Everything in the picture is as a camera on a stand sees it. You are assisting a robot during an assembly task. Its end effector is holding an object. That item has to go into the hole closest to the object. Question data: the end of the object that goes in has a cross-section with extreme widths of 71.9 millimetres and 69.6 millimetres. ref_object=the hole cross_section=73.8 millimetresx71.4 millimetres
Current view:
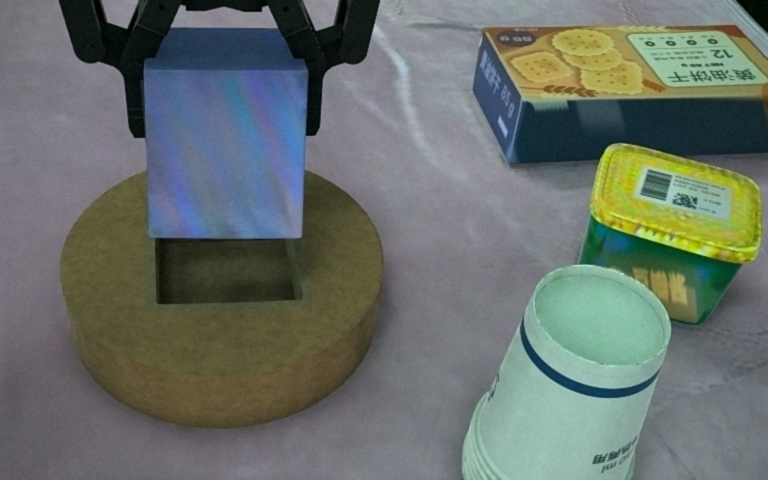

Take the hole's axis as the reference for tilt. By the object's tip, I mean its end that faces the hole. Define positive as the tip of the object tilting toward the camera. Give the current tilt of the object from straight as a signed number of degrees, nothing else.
14.5

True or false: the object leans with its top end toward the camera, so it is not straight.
False

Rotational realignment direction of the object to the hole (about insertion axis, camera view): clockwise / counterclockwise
counterclockwise

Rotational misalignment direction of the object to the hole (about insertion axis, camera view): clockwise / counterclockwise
clockwise

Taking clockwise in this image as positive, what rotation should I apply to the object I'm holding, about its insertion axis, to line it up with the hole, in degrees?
-2.8°

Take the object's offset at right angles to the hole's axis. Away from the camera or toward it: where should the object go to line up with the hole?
Away from it

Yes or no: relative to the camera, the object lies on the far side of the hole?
No

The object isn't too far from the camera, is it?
No, it isn't.
